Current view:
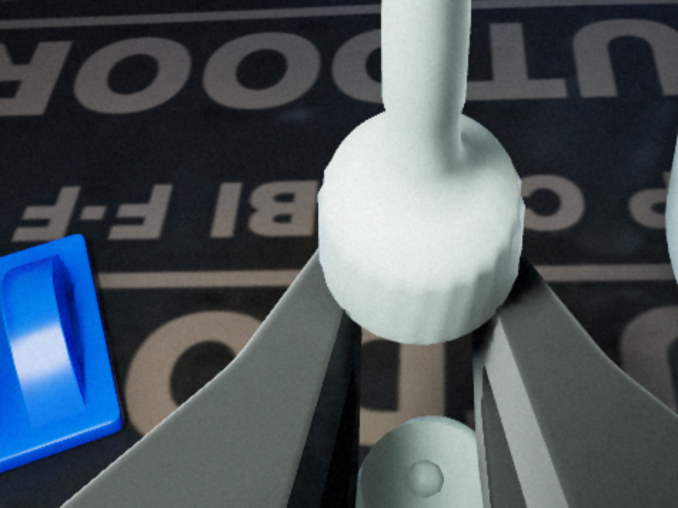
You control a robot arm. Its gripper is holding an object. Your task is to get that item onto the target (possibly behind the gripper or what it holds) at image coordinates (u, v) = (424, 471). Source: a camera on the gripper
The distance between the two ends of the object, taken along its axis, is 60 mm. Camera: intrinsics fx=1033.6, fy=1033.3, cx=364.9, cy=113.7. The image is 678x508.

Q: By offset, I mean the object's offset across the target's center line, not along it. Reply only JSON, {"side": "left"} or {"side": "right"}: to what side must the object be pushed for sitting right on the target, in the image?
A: {"side": "left"}
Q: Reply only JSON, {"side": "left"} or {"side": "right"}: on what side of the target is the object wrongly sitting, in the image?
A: {"side": "right"}
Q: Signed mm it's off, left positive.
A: -1.1 mm
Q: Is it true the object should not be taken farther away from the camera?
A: Yes
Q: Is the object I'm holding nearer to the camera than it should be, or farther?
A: It's farther than it should be.
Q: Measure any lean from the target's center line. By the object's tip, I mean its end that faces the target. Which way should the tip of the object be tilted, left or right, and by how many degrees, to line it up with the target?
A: Right, 2 degrees
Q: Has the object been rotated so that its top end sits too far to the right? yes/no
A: yes
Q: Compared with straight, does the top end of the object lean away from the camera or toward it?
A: toward
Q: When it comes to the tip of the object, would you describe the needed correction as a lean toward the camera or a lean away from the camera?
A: Toward
